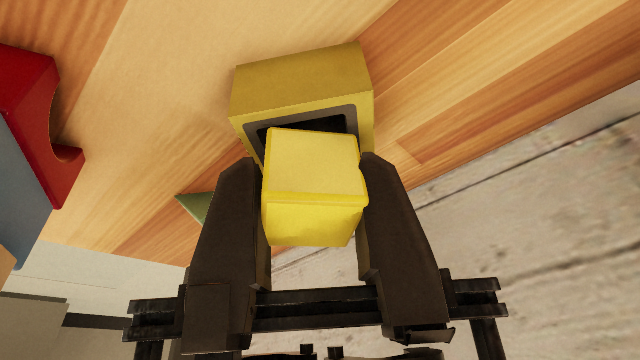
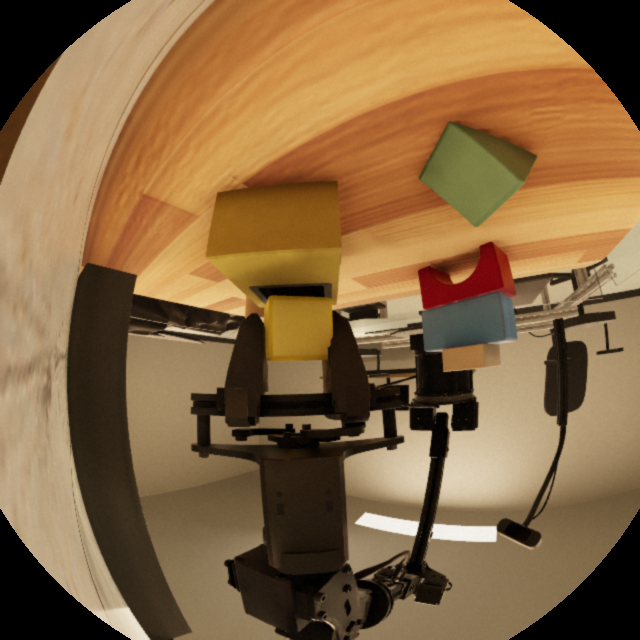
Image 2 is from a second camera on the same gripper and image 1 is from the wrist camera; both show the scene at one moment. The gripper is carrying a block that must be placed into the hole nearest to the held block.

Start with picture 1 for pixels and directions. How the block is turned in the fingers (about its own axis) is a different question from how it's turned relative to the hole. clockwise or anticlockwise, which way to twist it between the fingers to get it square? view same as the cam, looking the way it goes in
anticlockwise
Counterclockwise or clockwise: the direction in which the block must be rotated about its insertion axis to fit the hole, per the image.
counterclockwise
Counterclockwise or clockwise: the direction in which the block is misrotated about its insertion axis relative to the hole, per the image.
clockwise
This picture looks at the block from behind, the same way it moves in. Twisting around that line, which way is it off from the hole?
Clockwise.
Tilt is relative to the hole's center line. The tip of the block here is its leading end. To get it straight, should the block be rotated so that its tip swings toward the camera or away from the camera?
Toward the camera
